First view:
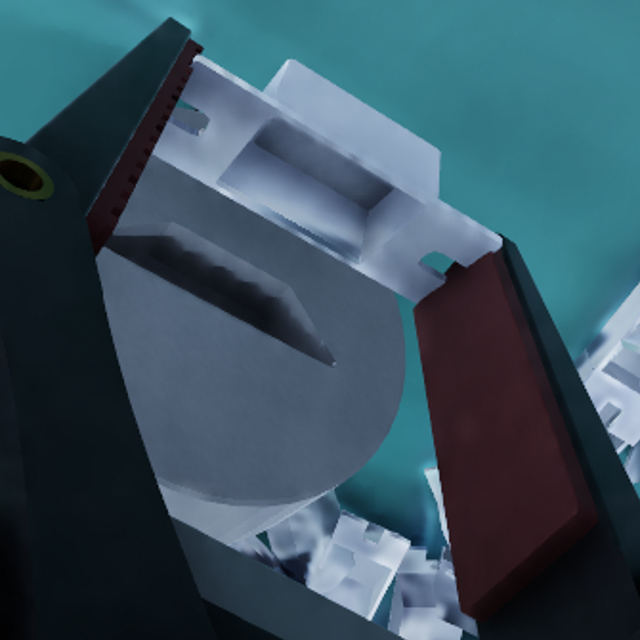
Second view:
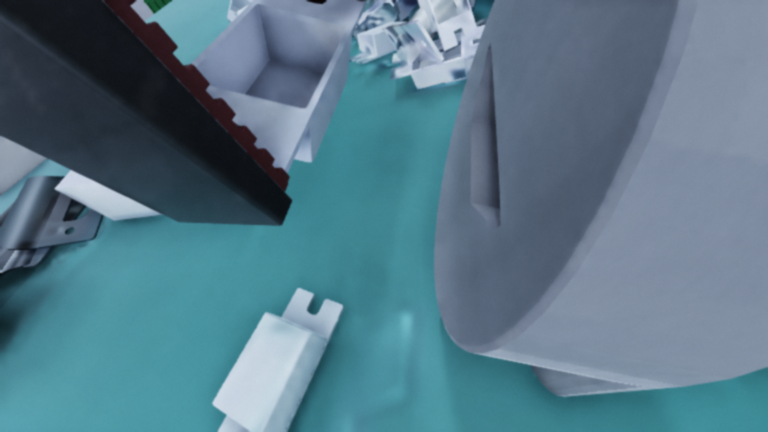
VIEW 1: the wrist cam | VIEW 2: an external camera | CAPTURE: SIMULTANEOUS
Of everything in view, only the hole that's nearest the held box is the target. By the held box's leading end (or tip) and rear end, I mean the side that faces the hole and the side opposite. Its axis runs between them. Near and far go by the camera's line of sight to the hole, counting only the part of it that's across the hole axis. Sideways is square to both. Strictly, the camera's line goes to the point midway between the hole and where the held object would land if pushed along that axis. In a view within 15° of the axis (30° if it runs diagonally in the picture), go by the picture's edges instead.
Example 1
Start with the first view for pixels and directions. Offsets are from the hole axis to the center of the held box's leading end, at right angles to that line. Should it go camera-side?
No.
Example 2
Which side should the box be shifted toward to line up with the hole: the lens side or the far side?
the far side
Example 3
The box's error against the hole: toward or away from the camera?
Toward
